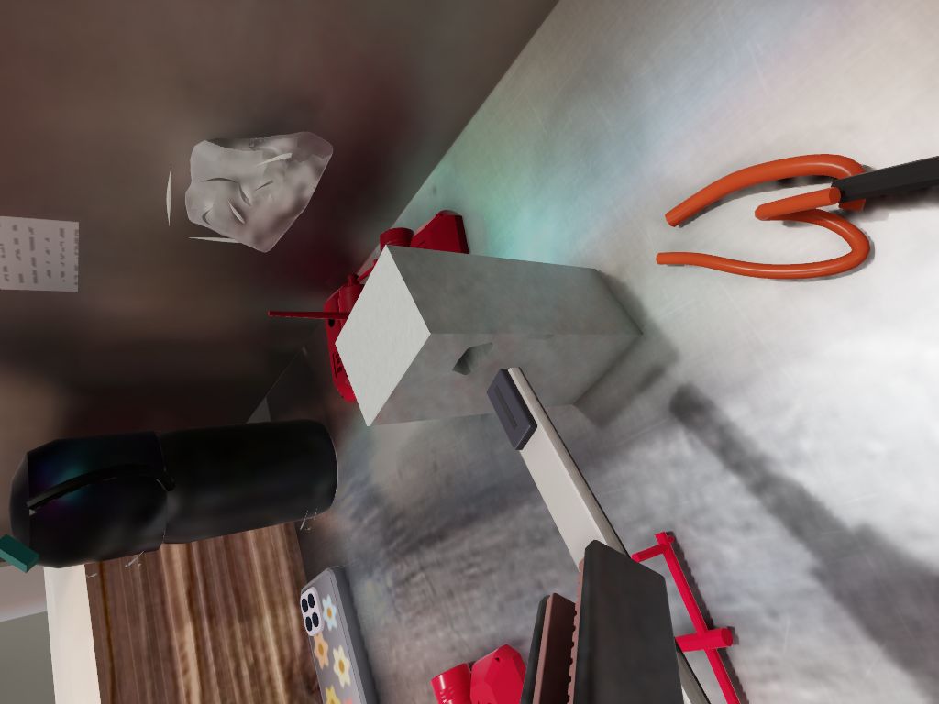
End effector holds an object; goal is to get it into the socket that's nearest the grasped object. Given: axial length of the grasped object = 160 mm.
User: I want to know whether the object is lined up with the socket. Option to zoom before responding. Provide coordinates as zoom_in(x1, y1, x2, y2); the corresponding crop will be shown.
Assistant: zoom_in(350, 210, 670, 530)
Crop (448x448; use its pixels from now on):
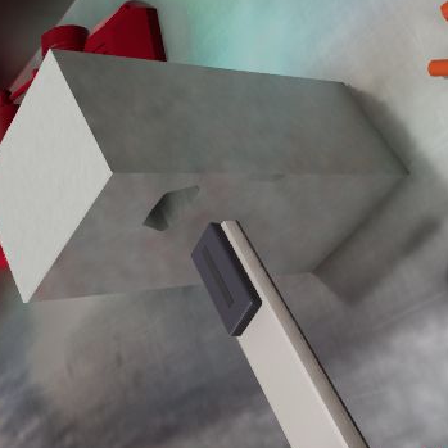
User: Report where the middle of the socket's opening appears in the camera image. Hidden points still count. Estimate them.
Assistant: x=169, y=209
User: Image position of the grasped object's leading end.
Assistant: x=212, y=240
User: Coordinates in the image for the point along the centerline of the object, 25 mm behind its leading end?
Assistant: x=250, y=312
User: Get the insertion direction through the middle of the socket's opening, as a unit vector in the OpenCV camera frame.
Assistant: [-0.41, -0.77, 0.49]
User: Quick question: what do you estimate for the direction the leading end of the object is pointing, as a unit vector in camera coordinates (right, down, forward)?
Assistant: [-0.31, -0.64, 0.70]
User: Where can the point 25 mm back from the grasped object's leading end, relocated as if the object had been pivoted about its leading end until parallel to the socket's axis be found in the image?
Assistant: x=257, y=323
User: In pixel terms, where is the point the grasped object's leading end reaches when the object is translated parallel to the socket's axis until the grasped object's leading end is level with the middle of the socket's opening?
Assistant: x=189, y=197
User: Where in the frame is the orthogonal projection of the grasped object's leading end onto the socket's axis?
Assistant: x=192, y=252
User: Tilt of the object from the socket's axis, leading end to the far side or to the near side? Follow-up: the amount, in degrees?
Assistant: 15.5 deg to the far side
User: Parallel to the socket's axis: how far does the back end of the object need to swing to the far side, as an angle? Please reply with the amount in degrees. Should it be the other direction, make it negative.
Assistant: 15.5
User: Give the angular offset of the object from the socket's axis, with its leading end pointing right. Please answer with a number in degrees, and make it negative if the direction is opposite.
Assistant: 1.1
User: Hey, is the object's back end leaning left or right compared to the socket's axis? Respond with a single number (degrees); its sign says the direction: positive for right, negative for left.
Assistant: -1.1
